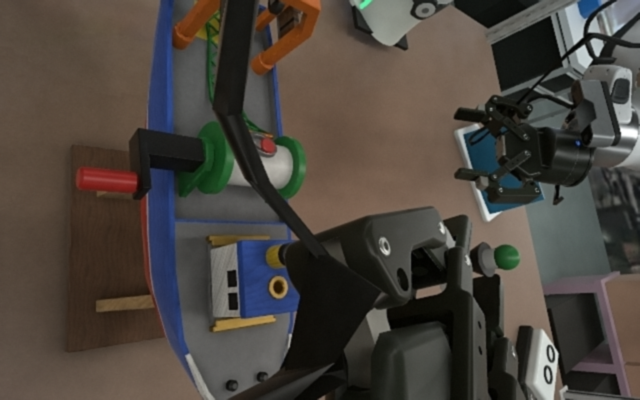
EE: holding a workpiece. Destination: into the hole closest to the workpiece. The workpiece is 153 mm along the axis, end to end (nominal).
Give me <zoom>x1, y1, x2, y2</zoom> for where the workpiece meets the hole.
<zoom>220, 240, 320, 340</zoom>
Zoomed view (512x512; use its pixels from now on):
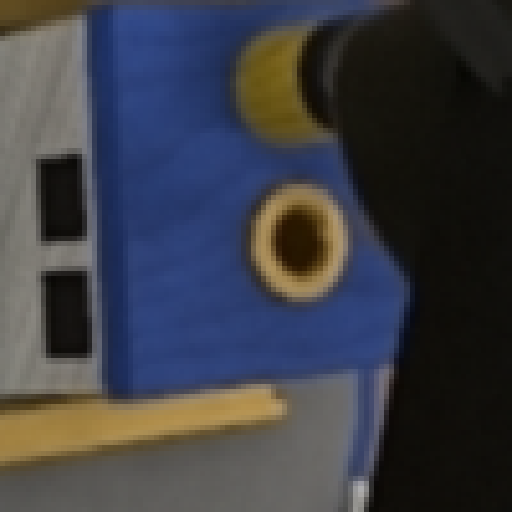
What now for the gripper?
Move the workpiece 1.9 mm down in the image and 4.4 mm away from the camera. Then slide it straight in.
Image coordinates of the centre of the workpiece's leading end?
(373, 220)
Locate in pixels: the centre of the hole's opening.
(301, 241)
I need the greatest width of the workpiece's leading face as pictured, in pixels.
56
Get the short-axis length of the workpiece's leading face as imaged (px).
43
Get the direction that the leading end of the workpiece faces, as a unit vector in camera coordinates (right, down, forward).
[-0.67, 0.22, 0.71]
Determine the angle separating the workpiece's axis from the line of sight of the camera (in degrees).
39
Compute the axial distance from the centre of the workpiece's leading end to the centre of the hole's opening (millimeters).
22.2
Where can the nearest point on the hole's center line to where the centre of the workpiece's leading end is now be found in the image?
(400, 232)
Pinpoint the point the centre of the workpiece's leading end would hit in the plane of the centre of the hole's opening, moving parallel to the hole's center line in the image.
(275, 230)
